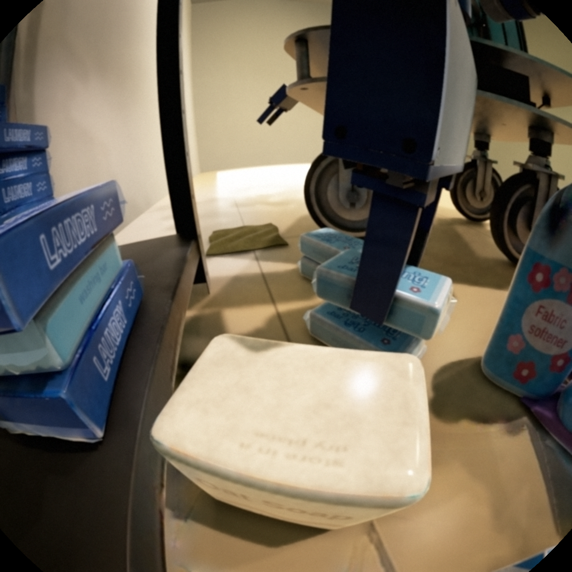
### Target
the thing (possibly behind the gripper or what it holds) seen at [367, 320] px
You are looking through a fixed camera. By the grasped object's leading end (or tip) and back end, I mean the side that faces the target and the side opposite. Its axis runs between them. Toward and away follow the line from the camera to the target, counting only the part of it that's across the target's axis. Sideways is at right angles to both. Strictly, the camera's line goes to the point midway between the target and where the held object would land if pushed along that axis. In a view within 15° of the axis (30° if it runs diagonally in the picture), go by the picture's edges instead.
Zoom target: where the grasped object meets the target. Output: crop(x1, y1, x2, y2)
crop(240, 190, 490, 440)
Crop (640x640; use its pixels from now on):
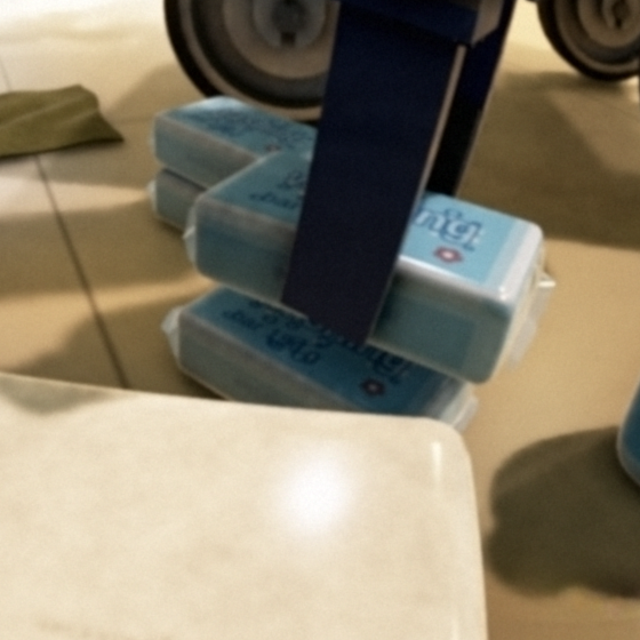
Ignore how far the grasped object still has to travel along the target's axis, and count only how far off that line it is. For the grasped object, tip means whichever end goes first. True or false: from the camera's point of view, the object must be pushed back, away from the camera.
True
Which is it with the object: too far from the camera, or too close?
Too close to the camera, 6.7 mm.
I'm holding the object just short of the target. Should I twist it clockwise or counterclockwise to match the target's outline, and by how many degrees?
Clockwise, 6.9 degrees.
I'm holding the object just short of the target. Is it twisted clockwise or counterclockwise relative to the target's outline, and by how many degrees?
Counterclockwise, 6.9 degrees.
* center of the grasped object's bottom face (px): [362, 291]
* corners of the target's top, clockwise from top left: [177, 308], [261, 257], [476, 357], [411, 438]
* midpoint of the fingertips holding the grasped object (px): [368, 269]
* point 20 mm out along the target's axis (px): [333, 283]
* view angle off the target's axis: 53.5°
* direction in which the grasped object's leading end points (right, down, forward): [0.06, 0.87, 0.50]
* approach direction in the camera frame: [0.05, 0.87, 0.50]
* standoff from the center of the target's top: 22.9 mm
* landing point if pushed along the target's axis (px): [351, 350]
